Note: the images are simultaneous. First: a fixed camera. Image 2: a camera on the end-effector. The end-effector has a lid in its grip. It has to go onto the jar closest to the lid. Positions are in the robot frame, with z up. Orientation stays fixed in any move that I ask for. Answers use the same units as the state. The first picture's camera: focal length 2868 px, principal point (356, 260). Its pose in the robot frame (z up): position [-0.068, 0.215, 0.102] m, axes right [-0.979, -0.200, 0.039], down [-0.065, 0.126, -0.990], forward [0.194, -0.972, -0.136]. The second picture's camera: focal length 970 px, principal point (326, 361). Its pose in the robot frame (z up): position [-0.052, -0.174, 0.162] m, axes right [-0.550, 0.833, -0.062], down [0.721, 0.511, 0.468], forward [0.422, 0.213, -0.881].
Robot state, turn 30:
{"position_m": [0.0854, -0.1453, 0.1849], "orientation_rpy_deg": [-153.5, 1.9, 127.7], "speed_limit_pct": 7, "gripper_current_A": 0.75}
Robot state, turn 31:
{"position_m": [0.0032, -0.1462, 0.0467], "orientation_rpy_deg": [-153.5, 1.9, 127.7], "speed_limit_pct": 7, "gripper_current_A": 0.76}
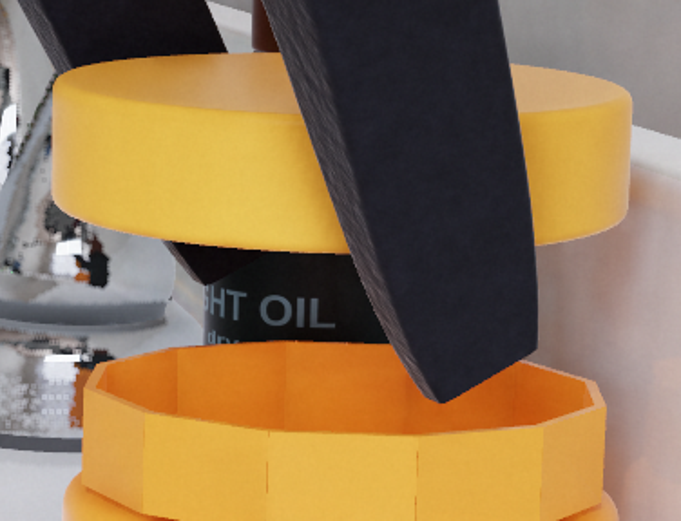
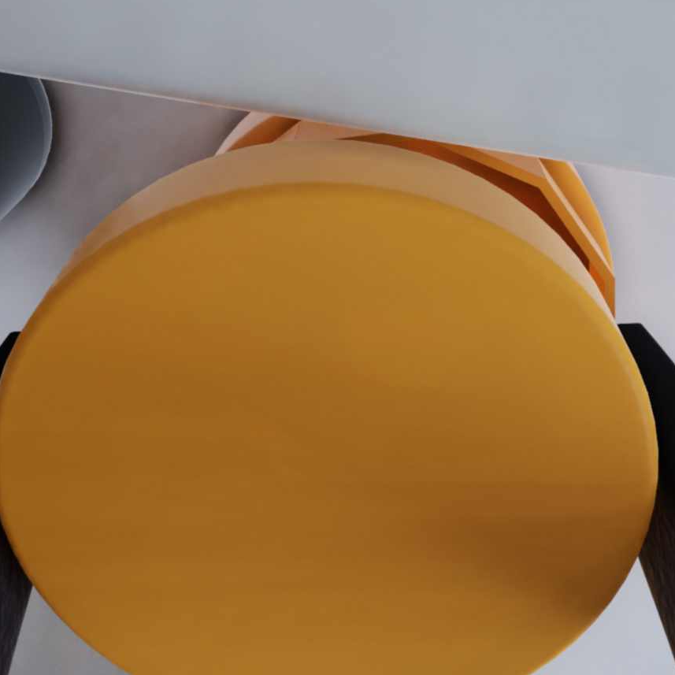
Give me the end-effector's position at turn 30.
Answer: [0.0854, -0.1453, 0.1849]
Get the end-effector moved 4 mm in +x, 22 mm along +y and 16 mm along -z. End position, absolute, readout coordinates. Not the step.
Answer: [0.0072, -0.1242, 0.0307]
